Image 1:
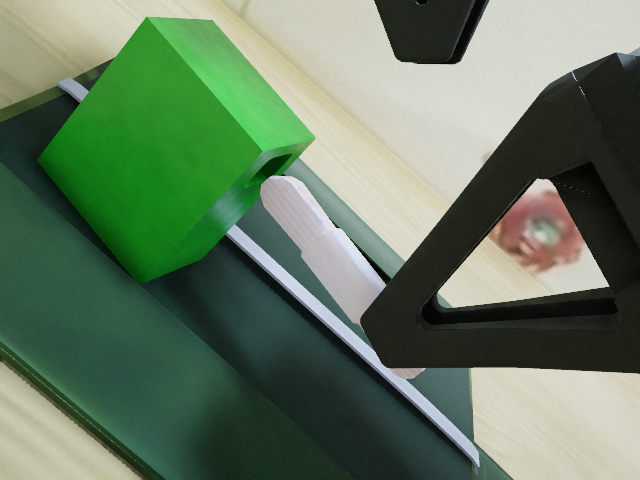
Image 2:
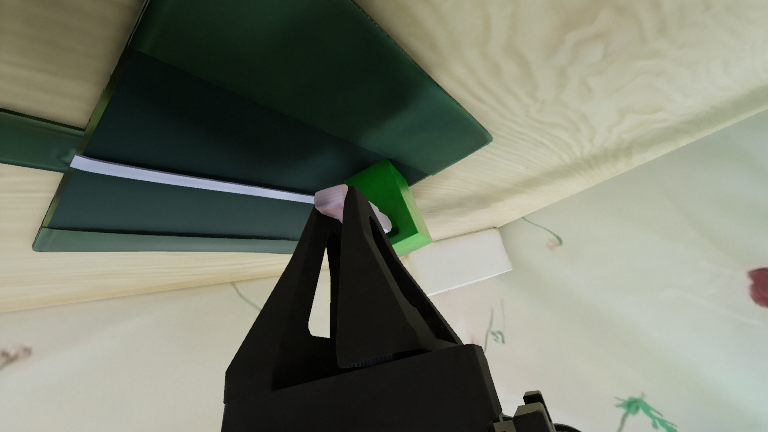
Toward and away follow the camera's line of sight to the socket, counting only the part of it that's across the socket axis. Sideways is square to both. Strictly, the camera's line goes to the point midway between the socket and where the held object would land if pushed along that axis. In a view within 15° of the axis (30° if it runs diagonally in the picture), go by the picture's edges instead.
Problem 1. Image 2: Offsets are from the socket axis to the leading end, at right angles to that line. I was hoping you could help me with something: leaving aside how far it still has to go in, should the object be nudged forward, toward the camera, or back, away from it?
forward

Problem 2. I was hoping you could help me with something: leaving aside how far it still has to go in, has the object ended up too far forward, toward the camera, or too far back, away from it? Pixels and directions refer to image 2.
back

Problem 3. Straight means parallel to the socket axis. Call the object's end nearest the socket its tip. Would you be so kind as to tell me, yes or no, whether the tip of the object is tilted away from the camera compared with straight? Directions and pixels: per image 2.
No

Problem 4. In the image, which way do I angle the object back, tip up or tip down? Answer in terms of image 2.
Tip up

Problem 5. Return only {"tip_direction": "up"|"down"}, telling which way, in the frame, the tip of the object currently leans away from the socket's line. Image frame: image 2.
{"tip_direction": "down"}

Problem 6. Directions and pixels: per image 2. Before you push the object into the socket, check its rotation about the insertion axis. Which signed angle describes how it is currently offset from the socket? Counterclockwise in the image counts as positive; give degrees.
-13°

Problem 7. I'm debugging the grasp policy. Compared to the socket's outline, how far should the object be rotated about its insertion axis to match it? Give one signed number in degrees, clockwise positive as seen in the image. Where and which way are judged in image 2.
-13°
